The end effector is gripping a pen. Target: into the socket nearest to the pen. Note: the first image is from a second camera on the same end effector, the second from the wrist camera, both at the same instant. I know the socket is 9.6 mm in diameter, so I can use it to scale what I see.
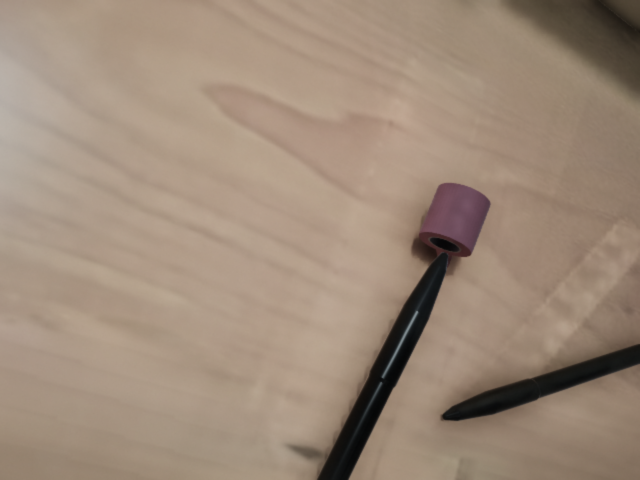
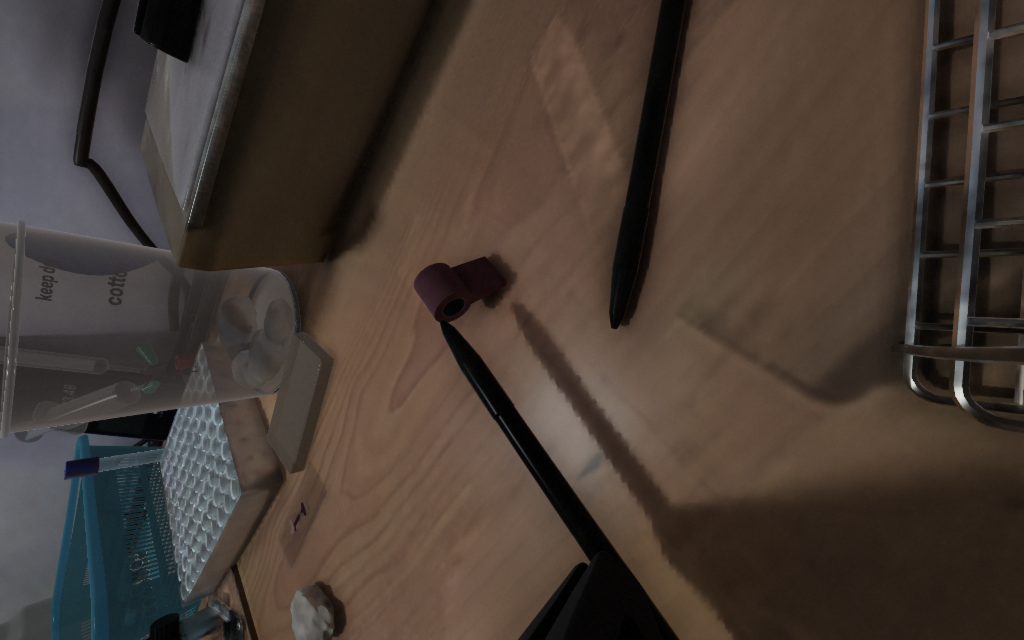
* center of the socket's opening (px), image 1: [444, 244]
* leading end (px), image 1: [445, 253]
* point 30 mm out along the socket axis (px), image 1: [409, 334]
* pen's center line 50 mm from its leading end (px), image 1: [368, 409]
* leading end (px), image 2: [442, 321]
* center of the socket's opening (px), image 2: [454, 307]
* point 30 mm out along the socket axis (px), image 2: [496, 364]
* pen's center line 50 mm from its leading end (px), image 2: [519, 434]
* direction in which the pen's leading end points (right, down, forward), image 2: [-0.58, -0.73, 0.37]
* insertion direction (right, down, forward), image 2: [-0.57, -0.69, 0.44]
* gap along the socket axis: 4.8 mm
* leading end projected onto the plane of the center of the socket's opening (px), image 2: [435, 312]
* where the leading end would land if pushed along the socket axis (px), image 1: [451, 238]
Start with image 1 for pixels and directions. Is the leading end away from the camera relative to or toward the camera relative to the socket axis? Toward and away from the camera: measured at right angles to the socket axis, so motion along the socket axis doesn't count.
toward
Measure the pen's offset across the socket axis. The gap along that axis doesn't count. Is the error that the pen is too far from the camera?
No
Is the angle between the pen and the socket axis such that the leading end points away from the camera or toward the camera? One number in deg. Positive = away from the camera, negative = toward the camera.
-1
